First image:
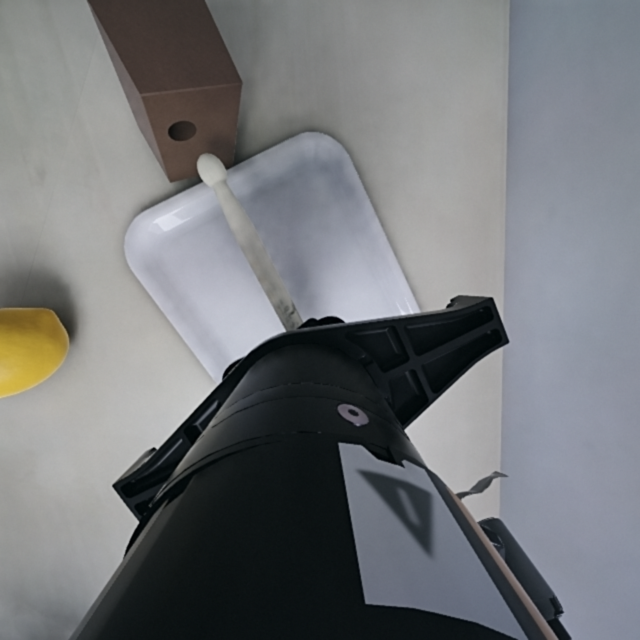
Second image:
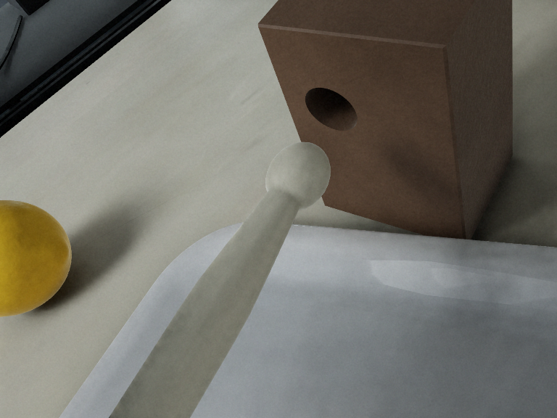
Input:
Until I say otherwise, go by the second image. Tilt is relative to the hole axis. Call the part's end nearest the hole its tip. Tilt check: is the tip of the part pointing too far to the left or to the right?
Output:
left

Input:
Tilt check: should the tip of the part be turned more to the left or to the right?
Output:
right

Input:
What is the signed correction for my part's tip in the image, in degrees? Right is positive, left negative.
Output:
3°

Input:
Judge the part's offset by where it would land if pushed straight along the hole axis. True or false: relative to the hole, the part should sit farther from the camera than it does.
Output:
True

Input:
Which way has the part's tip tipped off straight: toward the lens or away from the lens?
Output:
Toward the lens, by 2°.

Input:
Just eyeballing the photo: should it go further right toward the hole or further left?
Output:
It should go further left.
